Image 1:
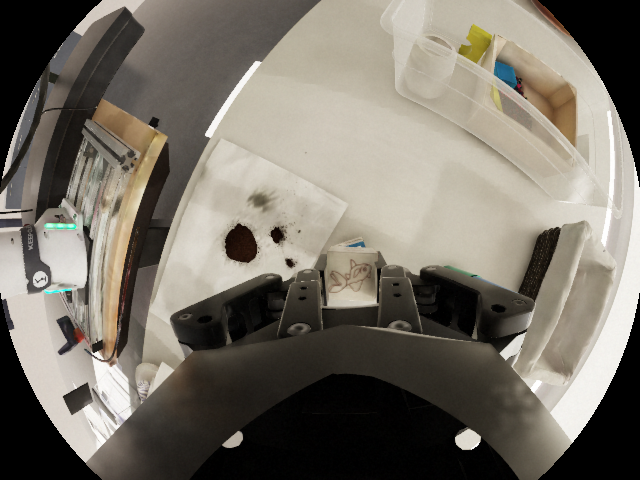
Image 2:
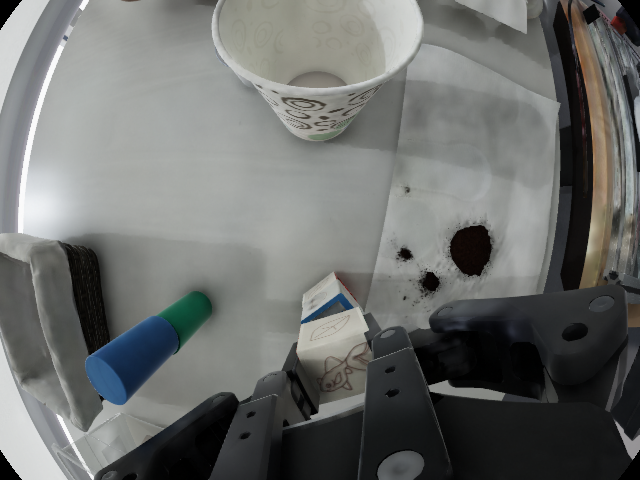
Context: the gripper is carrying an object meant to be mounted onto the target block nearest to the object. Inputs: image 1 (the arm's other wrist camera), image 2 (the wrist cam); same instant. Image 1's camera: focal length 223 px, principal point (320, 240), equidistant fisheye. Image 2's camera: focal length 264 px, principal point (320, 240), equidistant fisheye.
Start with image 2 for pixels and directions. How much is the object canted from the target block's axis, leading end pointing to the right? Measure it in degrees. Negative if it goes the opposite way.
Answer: 1

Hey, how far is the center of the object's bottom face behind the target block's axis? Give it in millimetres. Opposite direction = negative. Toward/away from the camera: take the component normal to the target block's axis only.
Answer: 0.2

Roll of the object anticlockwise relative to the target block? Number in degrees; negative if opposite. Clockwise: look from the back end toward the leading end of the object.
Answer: -20

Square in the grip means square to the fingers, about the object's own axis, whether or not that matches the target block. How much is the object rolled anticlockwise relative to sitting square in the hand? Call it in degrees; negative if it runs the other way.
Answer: -6

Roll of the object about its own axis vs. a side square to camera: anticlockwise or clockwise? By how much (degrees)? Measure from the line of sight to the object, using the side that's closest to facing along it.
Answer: Anticlockwise, 10 degrees
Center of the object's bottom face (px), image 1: (351, 267)
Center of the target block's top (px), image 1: (351, 263)
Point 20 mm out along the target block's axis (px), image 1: (351, 268)
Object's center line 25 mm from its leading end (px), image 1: (351, 275)
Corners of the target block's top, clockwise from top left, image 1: (327, 251), (363, 240), (374, 275), (338, 285)
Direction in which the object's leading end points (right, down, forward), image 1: [0.13, -0.08, 0.99]
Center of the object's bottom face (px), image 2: (338, 340)
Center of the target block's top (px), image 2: (335, 326)
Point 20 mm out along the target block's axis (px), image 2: (338, 342)
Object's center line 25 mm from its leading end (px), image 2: (342, 366)
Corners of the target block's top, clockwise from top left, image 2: (299, 322), (341, 291), (371, 328), (330, 356)
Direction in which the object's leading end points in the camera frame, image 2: [0.00, -0.08, 1.00]
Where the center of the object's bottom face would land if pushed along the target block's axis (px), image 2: (336, 326)
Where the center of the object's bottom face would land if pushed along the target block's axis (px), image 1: (351, 263)
